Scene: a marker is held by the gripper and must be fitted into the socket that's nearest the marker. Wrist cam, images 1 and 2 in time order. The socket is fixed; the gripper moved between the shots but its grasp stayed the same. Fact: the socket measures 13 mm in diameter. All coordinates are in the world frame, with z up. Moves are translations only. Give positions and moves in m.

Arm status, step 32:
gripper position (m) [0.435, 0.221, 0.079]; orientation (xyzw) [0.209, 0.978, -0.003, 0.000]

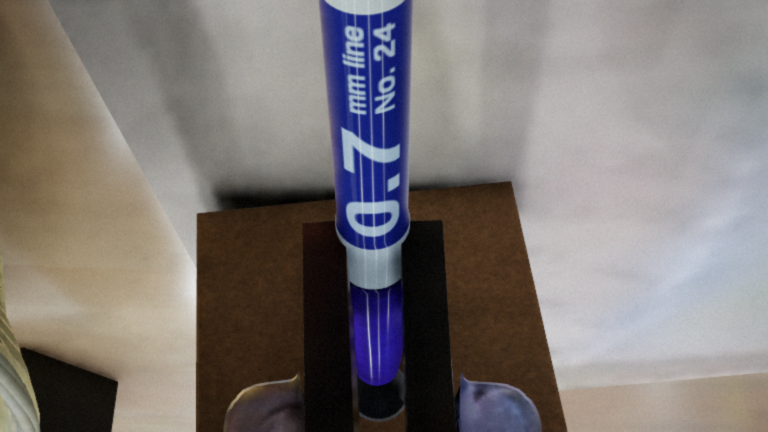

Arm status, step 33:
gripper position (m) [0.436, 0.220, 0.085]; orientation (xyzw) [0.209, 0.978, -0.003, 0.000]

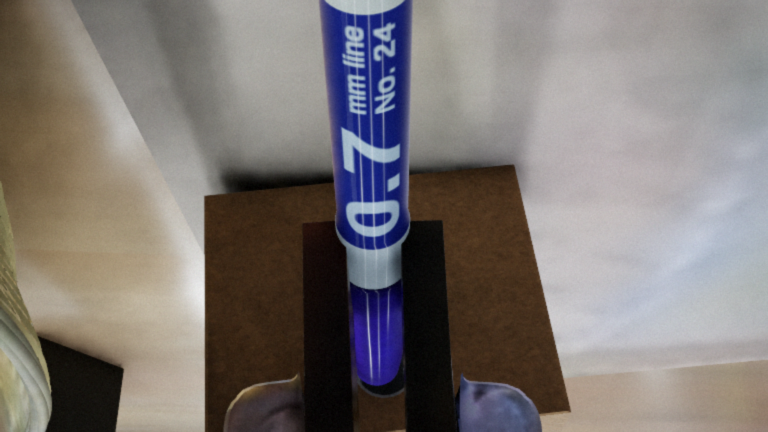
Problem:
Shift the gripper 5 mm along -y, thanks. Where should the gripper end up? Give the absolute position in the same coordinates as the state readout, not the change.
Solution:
[0.436, 0.215, 0.085]
